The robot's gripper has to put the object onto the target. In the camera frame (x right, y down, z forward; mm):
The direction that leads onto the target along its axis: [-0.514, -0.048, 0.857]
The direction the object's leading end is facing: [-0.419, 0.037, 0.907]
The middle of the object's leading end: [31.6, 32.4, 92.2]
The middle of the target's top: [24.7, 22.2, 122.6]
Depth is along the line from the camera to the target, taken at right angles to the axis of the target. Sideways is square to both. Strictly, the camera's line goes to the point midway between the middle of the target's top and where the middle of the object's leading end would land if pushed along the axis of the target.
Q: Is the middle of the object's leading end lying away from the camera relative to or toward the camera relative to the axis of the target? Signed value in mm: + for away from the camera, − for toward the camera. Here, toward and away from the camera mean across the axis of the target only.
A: -5.9

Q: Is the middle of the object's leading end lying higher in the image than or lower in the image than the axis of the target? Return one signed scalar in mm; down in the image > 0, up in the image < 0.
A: 11.7

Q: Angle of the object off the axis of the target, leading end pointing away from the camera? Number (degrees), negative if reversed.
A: 8

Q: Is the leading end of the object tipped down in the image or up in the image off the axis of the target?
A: Down
